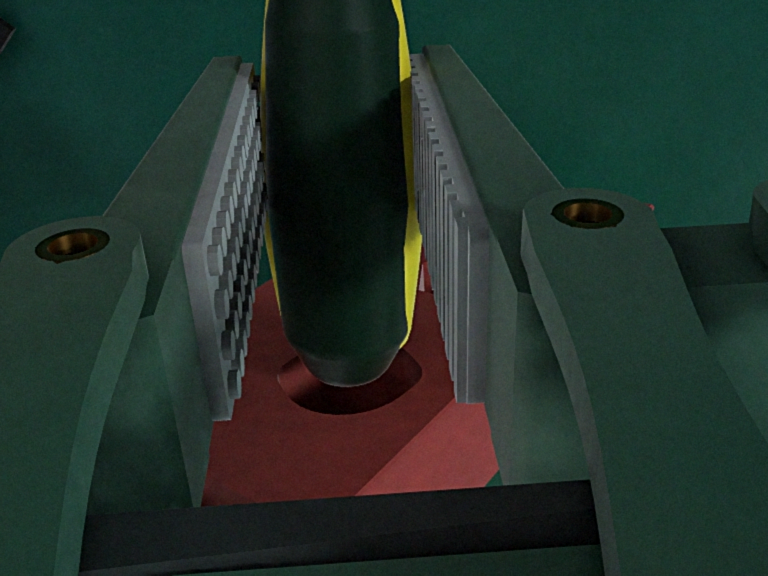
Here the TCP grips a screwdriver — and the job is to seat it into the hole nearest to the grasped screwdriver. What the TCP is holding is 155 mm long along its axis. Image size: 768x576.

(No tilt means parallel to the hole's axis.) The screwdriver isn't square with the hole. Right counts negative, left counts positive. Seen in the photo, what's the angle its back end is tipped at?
-4°

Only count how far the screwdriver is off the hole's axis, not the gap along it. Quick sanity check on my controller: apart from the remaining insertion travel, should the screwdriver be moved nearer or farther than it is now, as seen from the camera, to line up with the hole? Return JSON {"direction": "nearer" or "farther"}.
{"direction": "farther"}

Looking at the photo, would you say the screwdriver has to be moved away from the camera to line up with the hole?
Yes

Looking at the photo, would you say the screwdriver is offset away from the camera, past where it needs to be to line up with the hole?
No

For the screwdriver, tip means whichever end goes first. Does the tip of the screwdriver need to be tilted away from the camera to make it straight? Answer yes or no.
yes
